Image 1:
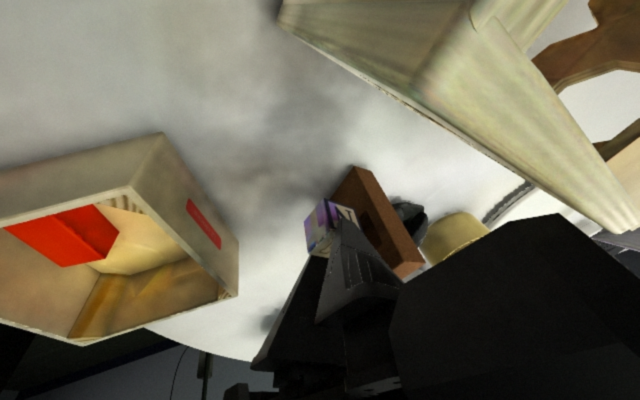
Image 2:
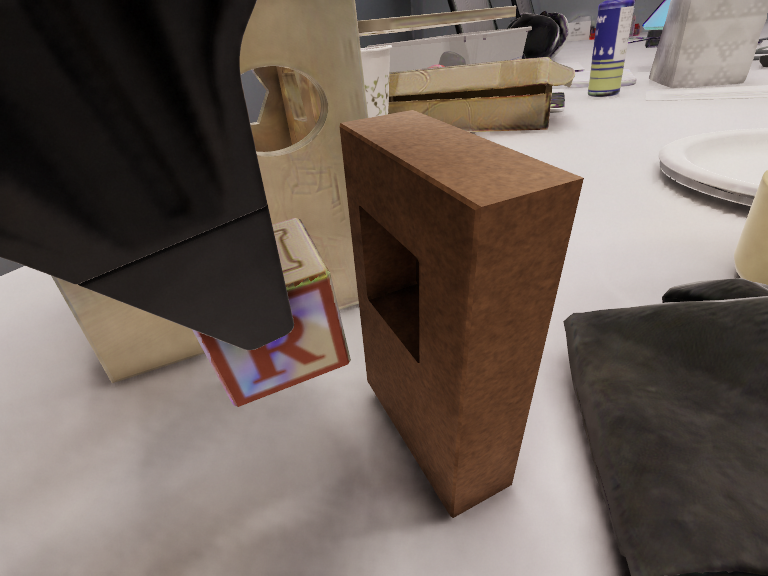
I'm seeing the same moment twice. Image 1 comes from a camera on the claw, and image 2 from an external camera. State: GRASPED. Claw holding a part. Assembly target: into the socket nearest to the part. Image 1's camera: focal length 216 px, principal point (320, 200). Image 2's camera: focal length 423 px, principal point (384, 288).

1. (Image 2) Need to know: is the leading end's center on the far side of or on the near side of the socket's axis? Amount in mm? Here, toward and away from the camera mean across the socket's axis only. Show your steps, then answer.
Image 2: leading end at (325, 288), socket at (388, 282)
Image 1: leading end at (348, 234), socket at (361, 237)
Let g be the gap along the axis, d the offset away from image 2's camera, and s the offset downward in image 2
s ≈ -3.6 mm
In image 2 it looks 15.9 mm out along the axis: 0.94 g + 0.34 d + 0.01 s = 15.9
In image 1 it looks -1.2 mm across the axis (down is positive): -0.97 d - 0.24 s = -1.2
Solving: g = 16.2 mm, d = 2.1 mm
So: far side, 2.1 mm

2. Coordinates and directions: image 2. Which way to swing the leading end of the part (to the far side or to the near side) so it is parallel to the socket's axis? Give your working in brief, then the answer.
Leading end at (325, 288)
10 mm back along its center line: (288, 301)
If it were straight, that would be at (288, 300)
The difference has a component of 0.5 px to the far side
At about 0.48 px/mm, that's 0.5 / 0.48 = 1.0 mm
Its back end leans asin(1.0 / 10) = 6° that way, so its leading end points to the near side
So: far side

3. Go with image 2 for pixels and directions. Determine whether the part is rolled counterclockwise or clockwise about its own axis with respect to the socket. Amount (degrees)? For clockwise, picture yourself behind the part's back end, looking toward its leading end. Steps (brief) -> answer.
Across its leading end, its midline runs from (313, 240) to (336, 329)
Matched to the socket, that would run from (313, 240) to (336, 329)
So it's rolled about 0°
So: 0°

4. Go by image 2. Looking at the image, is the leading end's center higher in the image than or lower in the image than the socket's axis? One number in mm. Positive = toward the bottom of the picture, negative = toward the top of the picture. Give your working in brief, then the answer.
Leading end at (325, 288), socket at (388, 282)
Gap along the axis ≈ 16.2 mm
Pushed straight in, it lands at (381, 270)
Its miss has a component of 13.5 px toward the top of the picture
Scale that way ≈ 3.71 px/mm
Offset = 13.5 / 3.71 = 3.6 mm
So: -3.6

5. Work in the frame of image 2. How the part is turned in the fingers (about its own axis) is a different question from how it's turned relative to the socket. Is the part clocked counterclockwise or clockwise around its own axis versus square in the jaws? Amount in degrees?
0°
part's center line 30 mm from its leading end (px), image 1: (315, 225)
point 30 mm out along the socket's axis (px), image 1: (330, 233)
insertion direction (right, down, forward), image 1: [0.86, 0.18, 0.48]
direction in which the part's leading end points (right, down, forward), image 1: [0.84, 0.28, 0.47]
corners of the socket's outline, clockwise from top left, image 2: (358, 204), (419, 259), (419, 365), (367, 298)
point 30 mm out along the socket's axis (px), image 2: (278, 318)
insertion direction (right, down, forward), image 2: [0.90, -0.30, 0.33]
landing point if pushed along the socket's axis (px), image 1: (364, 236)
